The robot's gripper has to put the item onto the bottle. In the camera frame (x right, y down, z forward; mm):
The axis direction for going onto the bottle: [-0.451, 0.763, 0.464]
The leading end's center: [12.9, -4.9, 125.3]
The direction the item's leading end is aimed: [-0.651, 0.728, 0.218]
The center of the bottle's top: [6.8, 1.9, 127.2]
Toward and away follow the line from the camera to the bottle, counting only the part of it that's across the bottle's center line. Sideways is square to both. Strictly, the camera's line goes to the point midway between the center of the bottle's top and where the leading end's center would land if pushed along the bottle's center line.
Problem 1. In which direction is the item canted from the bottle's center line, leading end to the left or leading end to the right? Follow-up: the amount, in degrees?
left, 10°
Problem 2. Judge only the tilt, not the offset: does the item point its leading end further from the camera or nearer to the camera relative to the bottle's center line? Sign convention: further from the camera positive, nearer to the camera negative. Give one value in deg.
-15
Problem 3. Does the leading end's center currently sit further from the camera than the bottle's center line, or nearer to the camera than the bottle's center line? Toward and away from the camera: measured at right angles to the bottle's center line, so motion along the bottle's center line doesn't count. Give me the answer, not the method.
further
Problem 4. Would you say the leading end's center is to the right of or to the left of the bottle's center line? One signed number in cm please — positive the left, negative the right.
-0.17
